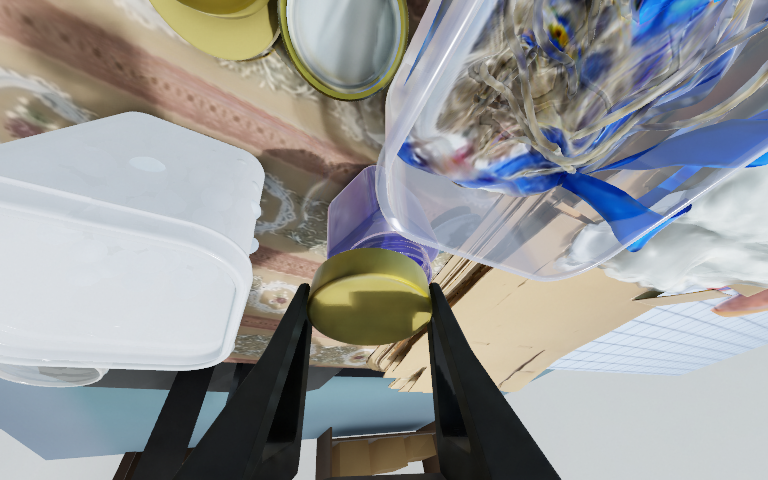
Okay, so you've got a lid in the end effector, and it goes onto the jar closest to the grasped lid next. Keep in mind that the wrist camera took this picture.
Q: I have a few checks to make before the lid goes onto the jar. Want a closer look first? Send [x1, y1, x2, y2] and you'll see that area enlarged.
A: [190, 150, 440, 400]
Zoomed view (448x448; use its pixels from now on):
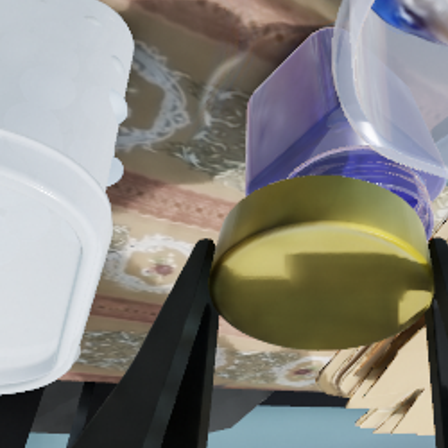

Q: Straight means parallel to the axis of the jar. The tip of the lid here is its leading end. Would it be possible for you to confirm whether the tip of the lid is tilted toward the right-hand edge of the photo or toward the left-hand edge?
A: It is tilted toward the right-hand edge.

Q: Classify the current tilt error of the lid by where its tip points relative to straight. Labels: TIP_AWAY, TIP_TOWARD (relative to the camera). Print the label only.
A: TIP_AWAY

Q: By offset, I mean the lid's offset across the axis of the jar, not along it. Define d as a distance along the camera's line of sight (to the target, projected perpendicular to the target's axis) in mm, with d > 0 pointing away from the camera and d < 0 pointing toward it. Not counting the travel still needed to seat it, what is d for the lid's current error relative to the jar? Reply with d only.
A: -19.7
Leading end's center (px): (323, 249)
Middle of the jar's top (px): (359, 238)
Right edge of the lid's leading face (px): (426, 240)
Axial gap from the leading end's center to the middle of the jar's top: 16.5 mm
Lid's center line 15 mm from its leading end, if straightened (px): (330, 297)
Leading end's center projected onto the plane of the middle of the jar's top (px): (317, 206)
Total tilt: 7°
